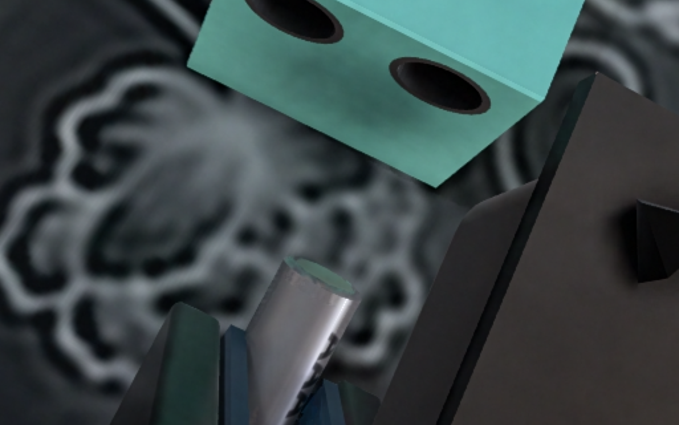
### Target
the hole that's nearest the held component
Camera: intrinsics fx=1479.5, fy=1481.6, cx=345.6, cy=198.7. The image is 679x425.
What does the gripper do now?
Tilt the held component's tail end 5° right and 25° to the near side, pivoting on its leading end. Move the held component 4 mm right and 3 mm to the far side. Then push it straight in.
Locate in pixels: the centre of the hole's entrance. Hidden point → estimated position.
(439, 86)
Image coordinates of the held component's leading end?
(325, 273)
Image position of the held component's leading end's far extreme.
(330, 267)
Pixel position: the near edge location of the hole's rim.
(447, 70)
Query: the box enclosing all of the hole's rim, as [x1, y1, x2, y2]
[397, 62, 482, 109]
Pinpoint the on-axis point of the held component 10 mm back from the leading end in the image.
(285, 347)
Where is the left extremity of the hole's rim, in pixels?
(397, 68)
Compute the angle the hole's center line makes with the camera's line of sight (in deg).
67
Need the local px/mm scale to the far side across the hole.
3.1
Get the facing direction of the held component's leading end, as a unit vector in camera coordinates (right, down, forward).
[0.47, -0.87, -0.13]
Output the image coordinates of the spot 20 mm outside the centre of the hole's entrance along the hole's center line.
(378, 228)
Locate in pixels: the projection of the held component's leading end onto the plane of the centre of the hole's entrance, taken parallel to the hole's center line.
(416, 67)
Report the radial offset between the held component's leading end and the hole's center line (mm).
4
